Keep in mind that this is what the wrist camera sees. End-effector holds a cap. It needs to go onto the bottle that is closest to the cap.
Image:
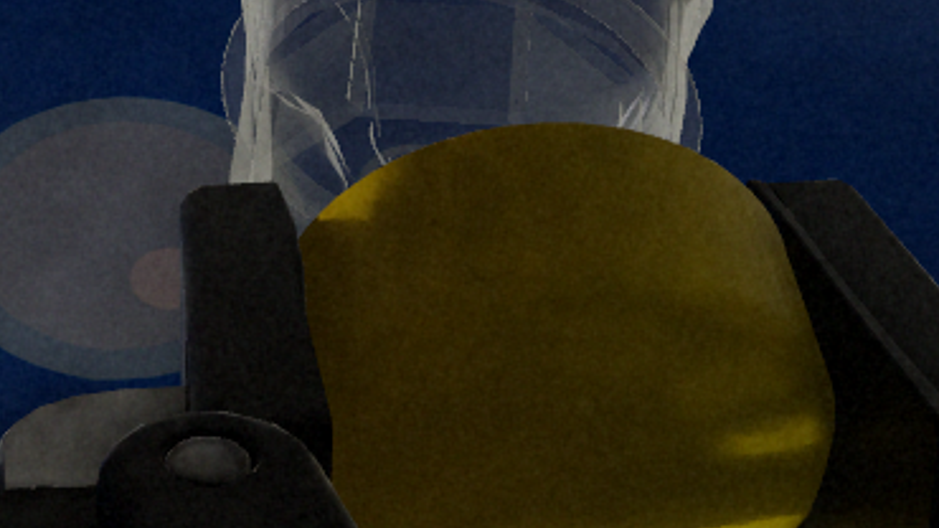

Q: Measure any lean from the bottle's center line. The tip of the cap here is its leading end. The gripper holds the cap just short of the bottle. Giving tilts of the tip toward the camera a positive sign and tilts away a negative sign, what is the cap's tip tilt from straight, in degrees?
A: -3°
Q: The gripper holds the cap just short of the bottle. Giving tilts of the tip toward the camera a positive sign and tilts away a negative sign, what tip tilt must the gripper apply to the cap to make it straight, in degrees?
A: +3°
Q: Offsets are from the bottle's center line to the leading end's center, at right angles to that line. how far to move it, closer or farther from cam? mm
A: farther, 1.0 mm
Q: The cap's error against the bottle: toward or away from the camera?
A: Toward
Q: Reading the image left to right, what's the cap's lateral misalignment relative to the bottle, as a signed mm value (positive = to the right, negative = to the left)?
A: +6.9 mm
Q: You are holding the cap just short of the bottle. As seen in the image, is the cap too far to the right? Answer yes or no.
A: Yes
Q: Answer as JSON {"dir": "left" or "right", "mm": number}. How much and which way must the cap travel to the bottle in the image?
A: {"dir": "left", "mm": 6.9}
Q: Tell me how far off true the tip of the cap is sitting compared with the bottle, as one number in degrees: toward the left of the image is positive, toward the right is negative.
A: 11°
